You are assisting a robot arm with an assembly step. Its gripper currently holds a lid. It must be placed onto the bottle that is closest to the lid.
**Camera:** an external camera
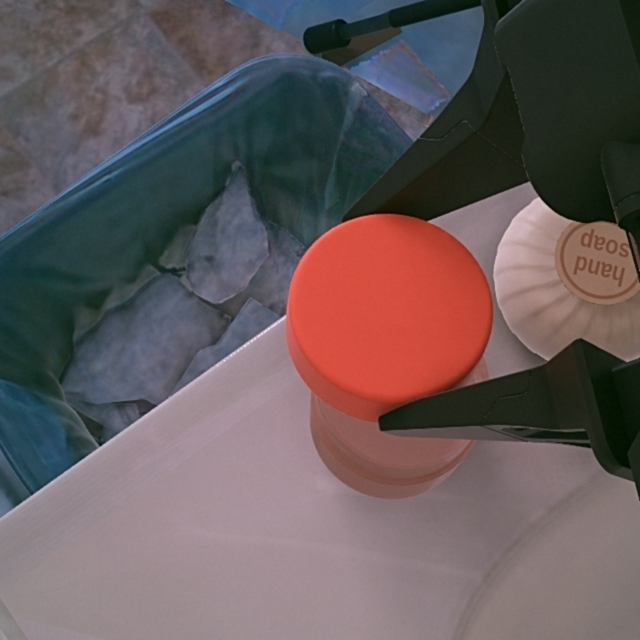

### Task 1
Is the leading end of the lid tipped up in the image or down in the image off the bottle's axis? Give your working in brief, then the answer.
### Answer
Leading end at (385, 328)
10 mm back along its center line: (388, 315)
If it were straight, that would be at (387, 319)
The difference has a component of 4.4 px up in the image
At about 3.53 px/mm, that's 4.4 / 3.53 = 1.2 mm
Its top leans asin(1.2 / 10) = 7° that way, so its leading end points down in the image
Final answer: Down

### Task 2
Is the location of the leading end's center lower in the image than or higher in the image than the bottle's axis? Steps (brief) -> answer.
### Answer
Leading end at (385, 328), bottle at (404, 383)
Gap along the axis ≈ 6.5 mm
Pushed straight on, it lands at (383, 334)
Its miss has a component of 48.8 px up in the image
Scale that way ≈ 3.42 px/mm
Offset = 48.8 / 3.42 = 14.3 mm
Final answer: Higher
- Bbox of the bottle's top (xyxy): [318, 301, 489, 468]
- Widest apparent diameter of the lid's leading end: 200 px
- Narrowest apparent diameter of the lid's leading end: 182 px
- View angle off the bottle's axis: 13 degrees
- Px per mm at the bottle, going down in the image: 3.5
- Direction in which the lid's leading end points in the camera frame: [-0.05, 0.38, 0.92]
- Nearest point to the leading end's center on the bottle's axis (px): (406, 378)
